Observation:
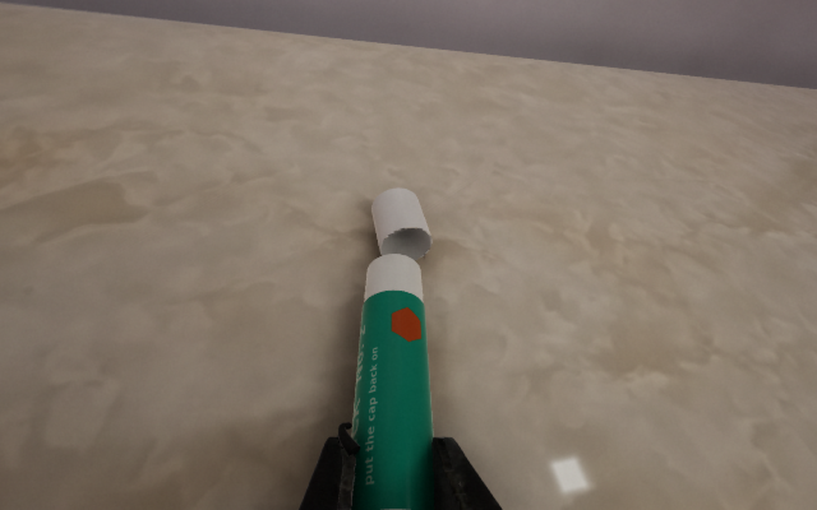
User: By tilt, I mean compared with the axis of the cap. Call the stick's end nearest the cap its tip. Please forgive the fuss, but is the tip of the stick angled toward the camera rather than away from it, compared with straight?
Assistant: No
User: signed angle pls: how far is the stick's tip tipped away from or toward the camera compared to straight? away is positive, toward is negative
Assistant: +7.6°
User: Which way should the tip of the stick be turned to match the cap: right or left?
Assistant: Left
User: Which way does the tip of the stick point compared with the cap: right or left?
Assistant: Right
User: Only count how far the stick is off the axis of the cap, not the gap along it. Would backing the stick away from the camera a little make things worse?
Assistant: No
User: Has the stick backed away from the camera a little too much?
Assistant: No
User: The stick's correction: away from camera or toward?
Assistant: Away from the camera.
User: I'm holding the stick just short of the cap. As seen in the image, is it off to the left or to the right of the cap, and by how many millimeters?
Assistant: To the left, 6.4 mm
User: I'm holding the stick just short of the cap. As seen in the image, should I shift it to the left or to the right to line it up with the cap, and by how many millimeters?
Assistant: To the right, 6.4 mm
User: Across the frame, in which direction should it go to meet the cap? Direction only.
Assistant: right
